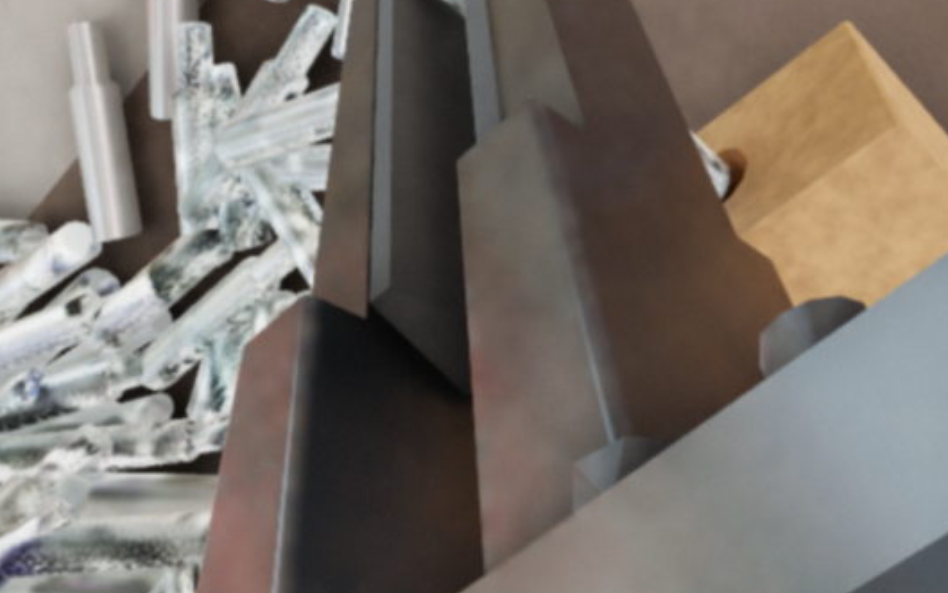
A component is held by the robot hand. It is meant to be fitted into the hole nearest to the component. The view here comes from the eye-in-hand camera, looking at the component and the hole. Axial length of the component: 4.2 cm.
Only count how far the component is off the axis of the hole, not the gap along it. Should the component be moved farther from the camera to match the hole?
Yes
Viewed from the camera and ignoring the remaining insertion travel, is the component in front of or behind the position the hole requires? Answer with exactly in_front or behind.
in_front
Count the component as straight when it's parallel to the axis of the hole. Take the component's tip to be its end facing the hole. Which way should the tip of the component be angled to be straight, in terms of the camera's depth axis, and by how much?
Away from the camera, 6°
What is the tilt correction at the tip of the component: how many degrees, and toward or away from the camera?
6° away from the camera
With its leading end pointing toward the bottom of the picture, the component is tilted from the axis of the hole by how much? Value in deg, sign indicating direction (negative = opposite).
0
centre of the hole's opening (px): (713, 182)
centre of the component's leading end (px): (702, 198)
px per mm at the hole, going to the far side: 4.4
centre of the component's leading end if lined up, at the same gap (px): (706, 175)
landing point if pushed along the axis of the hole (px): (708, 204)
